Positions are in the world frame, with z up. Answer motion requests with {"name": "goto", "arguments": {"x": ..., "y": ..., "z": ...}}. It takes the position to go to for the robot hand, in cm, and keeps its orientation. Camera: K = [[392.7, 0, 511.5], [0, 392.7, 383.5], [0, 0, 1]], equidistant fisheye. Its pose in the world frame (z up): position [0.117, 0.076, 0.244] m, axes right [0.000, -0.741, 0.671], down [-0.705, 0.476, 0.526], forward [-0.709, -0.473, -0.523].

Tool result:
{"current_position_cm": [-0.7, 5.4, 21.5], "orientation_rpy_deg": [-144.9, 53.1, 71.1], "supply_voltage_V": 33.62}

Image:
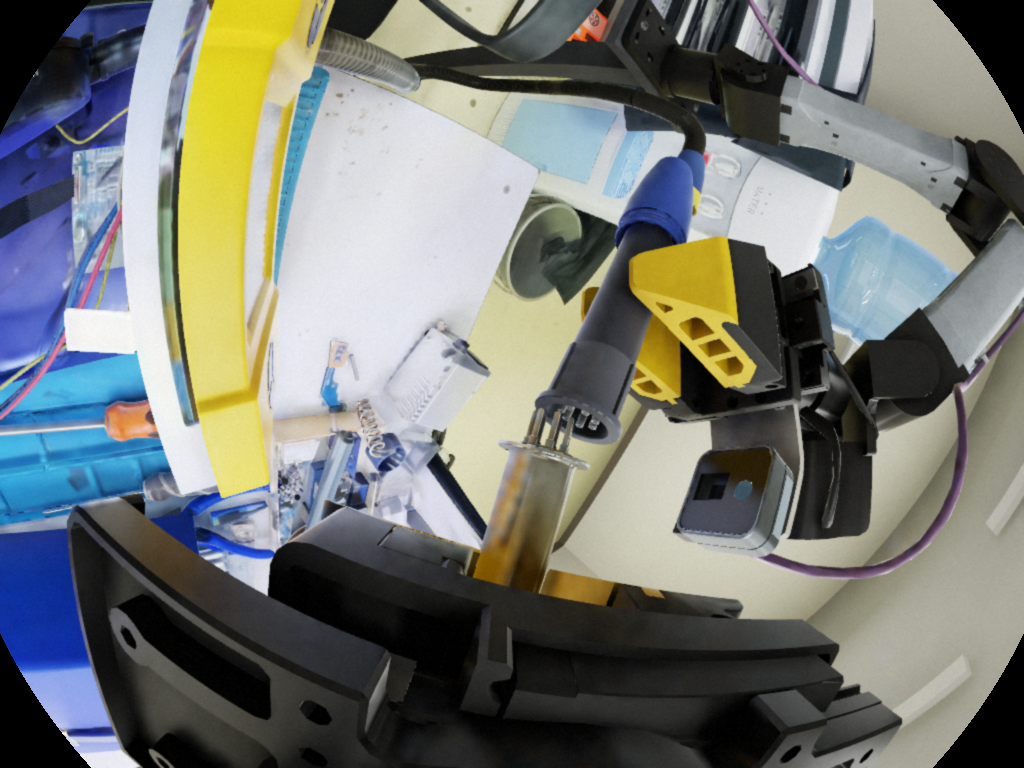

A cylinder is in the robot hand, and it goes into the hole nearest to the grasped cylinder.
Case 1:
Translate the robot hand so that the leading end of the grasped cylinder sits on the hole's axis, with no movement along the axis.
{"name": "goto", "arguments": {"x": -1.2, "y": 5.0, "z": 22.0}}

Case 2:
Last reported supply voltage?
33.62 V
